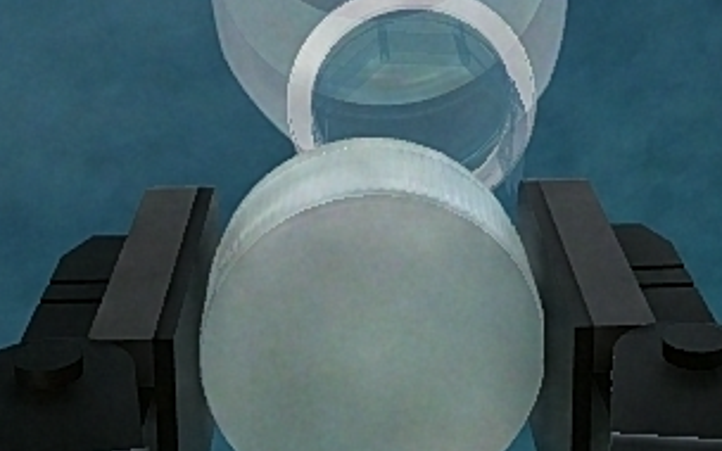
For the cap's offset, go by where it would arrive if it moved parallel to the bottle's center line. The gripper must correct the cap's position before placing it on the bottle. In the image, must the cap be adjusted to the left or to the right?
To the right
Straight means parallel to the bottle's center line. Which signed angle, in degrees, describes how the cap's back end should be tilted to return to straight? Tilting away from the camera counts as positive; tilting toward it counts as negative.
+2°
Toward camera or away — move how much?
4 mm toward the camera.
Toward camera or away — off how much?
4 mm away from the camera.
